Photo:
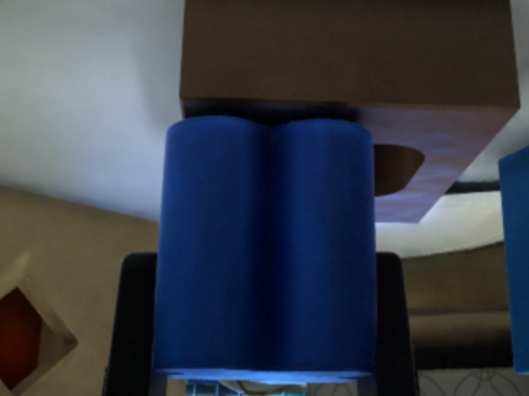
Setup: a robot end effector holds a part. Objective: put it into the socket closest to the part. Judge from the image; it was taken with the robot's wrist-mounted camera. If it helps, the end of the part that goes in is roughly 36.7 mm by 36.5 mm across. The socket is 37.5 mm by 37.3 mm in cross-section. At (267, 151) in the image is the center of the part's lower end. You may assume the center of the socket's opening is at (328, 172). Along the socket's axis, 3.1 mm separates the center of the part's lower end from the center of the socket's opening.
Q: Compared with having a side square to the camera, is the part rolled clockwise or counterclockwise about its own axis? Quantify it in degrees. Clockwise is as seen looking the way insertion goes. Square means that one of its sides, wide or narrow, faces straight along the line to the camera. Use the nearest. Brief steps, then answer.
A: Across its leading end, its midline runs from (168, 148) to (364, 153)
Square to the camera, that would run from (169, 150) to (364, 152)
So it's rolled about 3° clockwise
Final answer: clockwise, 3 degrees
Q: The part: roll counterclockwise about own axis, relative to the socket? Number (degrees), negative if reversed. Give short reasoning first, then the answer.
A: Across its leading end, its midline runs from (168, 148) to (364, 153)
Matched to the socket, that would run from (168, 148) to (364, 153)
So it's rolled about 0°
Final answer: 0
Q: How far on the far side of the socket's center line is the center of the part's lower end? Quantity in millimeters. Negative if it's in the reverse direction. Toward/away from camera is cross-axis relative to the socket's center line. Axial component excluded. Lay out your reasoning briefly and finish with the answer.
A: Leading end at (267, 151), socket at (328, 172)
Gap along the axis ≈ 3.1 mm
Pushed straight in, it lands at (267, 135)
Its miss has a component of 36.4 px toward the camera
Scale that way ≈ 1.61 px/mm
Offset = 36.4 / 1.61 = 22.6 mm
Final answer: -22.6
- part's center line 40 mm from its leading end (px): (265, 375)
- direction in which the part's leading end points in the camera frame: [0.00, -0.94, 0.35]
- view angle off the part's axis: 71 degrees
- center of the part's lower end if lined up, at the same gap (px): (328, 186)
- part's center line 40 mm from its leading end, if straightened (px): (263, 375)
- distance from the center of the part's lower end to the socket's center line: 25.7 mm
